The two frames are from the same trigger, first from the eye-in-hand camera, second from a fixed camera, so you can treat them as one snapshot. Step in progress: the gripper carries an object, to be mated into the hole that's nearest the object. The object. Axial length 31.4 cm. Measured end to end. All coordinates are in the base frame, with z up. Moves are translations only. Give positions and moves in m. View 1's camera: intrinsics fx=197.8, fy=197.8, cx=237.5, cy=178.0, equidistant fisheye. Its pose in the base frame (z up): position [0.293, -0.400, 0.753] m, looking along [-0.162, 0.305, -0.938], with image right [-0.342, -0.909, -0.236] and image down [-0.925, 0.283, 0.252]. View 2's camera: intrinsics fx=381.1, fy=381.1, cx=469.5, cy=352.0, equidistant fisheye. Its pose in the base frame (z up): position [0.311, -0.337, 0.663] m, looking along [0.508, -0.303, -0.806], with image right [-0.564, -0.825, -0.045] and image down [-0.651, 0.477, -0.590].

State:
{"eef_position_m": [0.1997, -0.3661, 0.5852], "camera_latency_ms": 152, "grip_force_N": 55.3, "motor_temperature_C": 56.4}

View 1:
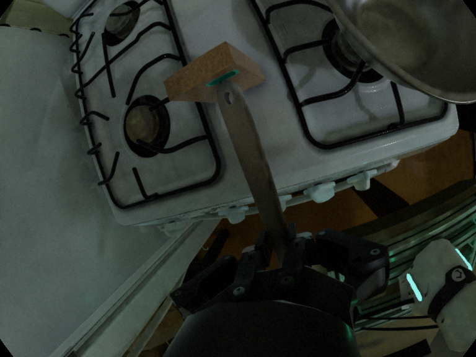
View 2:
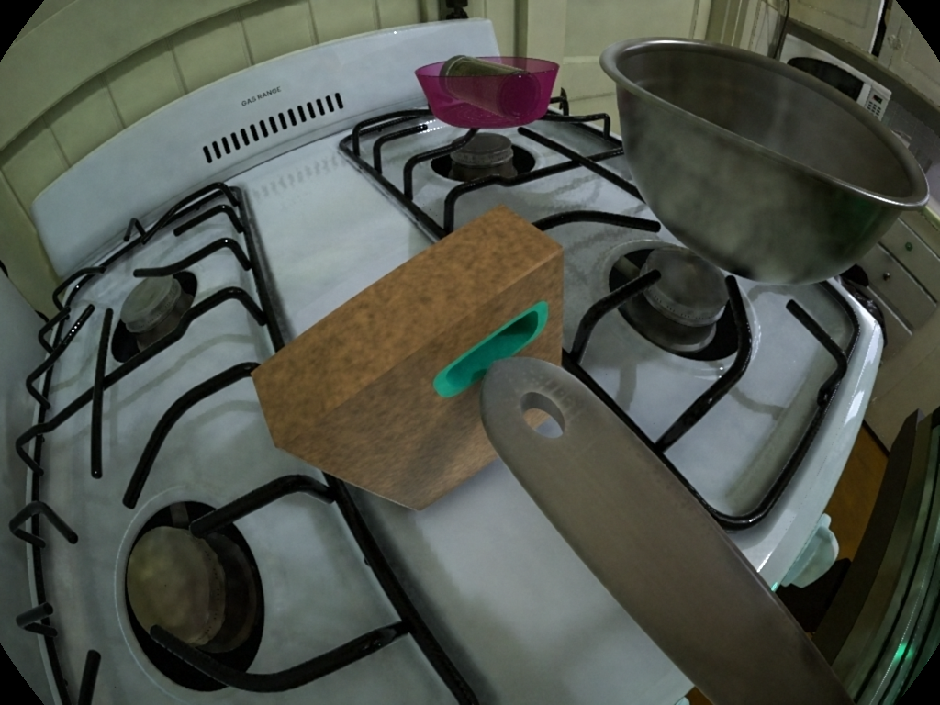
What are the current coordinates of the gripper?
[0.1997, -0.3661, 0.5852]
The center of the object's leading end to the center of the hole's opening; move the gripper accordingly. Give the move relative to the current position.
[0.0013, -0.0006, 0.0050]
